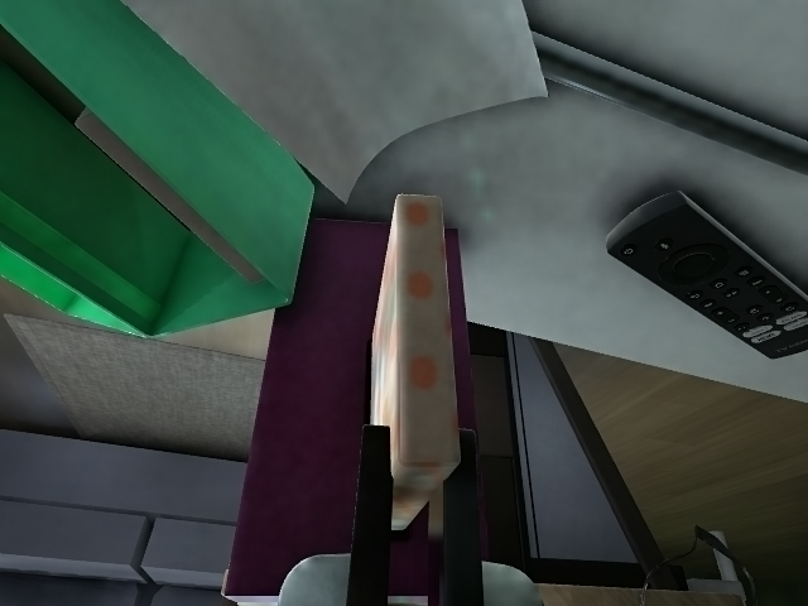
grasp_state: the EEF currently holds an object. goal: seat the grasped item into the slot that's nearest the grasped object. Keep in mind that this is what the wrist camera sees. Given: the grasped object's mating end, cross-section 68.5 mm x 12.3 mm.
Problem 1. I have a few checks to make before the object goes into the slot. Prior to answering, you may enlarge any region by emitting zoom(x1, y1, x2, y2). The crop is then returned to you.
zoom(180, 216, 570, 606)
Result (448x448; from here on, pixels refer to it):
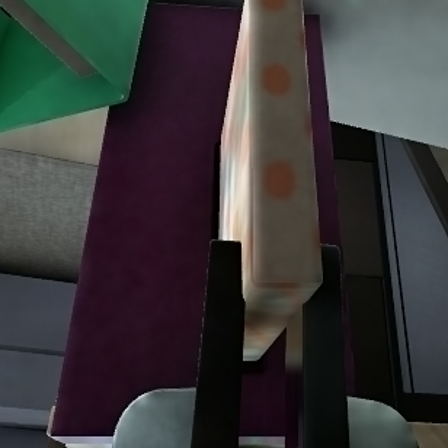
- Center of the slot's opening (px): [238, 243]
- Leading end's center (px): [238, 237]
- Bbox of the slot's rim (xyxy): [204, 140, 268, 373]
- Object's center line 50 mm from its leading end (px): [253, 166]
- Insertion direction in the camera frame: [-0.10, 0.58, 0.81]
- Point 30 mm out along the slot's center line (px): [247, 200]
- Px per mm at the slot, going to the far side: 3.1
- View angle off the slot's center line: 21.9 degrees
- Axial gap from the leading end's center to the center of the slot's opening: 0.5 cm
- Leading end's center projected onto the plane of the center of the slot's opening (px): [237, 243]
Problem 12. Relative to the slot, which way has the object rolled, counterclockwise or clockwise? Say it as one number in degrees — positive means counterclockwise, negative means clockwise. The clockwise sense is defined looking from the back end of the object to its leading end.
0.8
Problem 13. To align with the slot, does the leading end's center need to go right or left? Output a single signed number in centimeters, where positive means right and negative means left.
0.0
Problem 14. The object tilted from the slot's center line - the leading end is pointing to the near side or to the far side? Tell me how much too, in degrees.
Far side, 3.8 degrees
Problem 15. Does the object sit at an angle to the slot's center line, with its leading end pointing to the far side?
Yes
